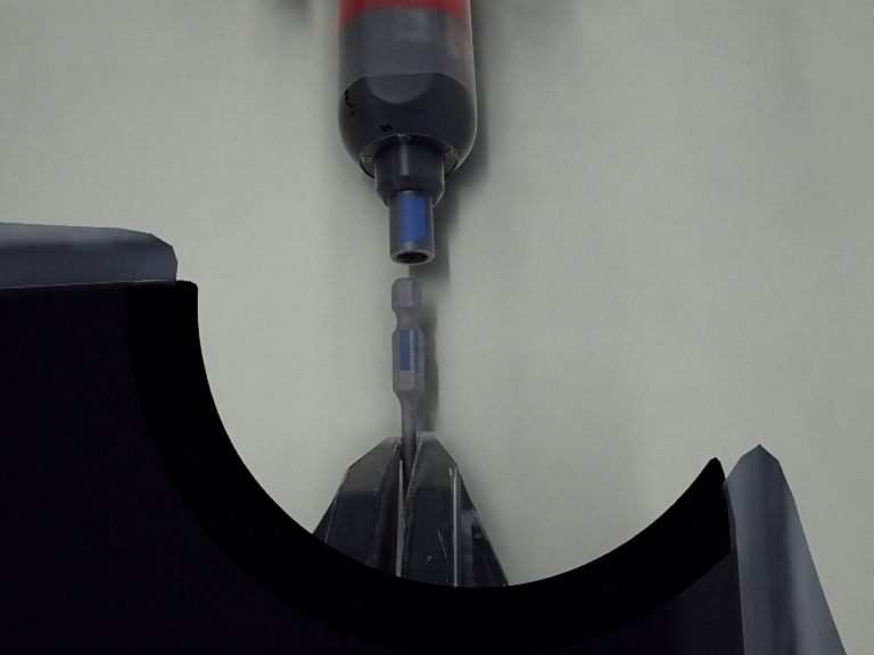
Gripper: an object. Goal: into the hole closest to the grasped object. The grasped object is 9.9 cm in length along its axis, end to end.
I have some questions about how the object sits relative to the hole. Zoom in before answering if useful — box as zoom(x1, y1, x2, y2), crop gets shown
zoom(360, 200, 570, 410)
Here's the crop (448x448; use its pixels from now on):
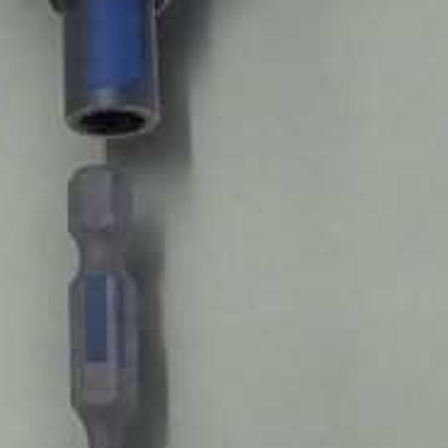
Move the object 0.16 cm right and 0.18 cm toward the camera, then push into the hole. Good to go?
Yes. It's already straight, so go ahead.
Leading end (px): (99, 171)
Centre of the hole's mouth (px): (112, 123)
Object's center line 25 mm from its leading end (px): (103, 399)
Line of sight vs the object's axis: 73°
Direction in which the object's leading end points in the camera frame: [-0.03, -0.98, 0.21]
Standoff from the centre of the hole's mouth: 0.49 cm
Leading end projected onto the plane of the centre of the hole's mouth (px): (98, 129)
